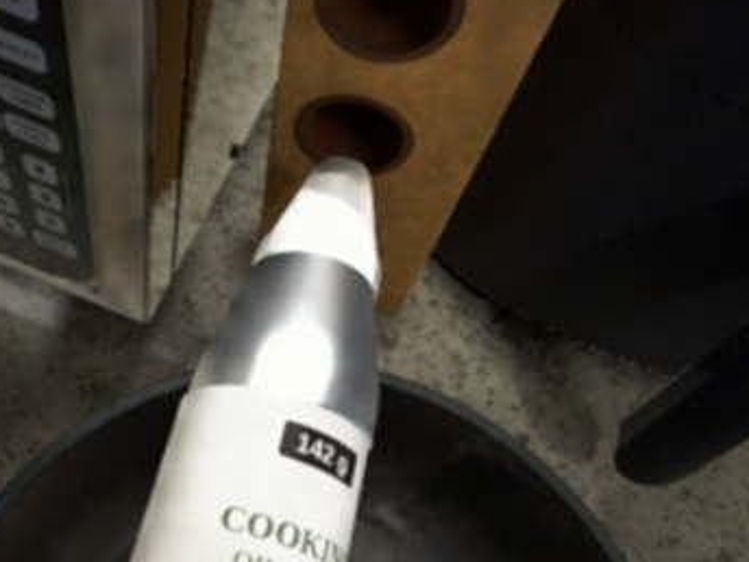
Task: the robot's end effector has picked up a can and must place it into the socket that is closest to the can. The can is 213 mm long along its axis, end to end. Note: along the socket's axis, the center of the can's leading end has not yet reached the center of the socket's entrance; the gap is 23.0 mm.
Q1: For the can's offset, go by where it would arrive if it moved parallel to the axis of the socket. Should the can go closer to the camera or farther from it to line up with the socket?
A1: Farther
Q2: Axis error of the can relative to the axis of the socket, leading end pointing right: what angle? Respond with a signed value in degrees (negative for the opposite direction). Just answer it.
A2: 1
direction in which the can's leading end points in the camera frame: [0.25, -0.87, 0.42]
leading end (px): (343, 171)
